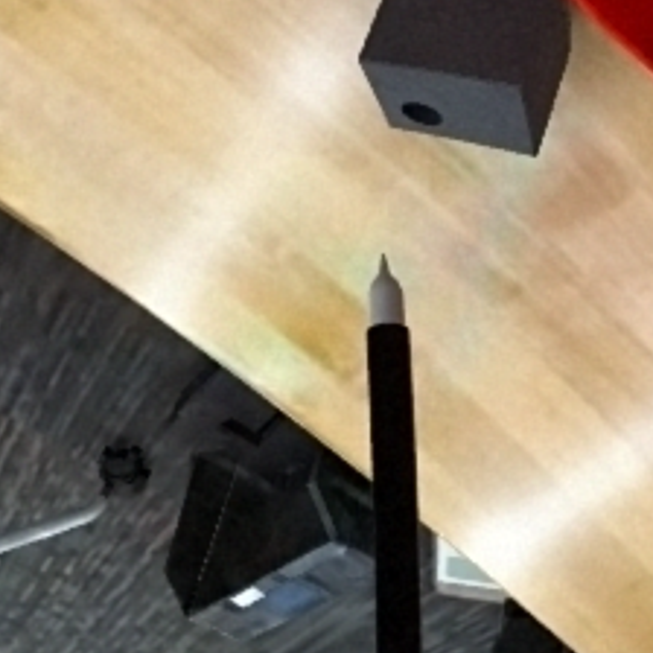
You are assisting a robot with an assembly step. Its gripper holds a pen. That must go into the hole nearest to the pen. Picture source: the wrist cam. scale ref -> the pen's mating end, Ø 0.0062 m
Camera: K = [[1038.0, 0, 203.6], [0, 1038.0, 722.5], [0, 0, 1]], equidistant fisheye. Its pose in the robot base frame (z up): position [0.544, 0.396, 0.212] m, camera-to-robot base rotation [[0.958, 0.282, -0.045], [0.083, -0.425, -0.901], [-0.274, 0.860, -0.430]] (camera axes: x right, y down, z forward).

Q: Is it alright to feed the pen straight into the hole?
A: No. Tilt the pen's rear end 20° left and 11° to the far side, pivoting on its leading end. Move the pen 2.0 mm left and 5.0 mm to the far side. Then slide it straight in.
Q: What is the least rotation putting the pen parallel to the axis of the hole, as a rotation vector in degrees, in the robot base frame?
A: [10, -17, -11]
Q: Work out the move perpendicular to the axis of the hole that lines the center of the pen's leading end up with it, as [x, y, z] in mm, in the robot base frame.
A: [-2.2, -4.1, -2.9]
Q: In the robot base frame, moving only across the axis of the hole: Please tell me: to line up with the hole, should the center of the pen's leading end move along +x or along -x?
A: -x
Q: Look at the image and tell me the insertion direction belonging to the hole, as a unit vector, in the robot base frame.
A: [0.07, 0.55, -0.83]
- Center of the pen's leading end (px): [383, 254]
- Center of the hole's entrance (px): [421, 114]
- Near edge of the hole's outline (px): [425, 104]
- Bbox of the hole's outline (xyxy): [400, 102, 442, 125]
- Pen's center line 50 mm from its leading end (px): [396, 532]
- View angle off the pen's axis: 62°
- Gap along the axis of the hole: 31.7 mm
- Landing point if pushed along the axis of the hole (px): [436, 106]
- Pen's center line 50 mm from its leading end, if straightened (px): [287, 521]
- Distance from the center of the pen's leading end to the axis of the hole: 5.4 mm
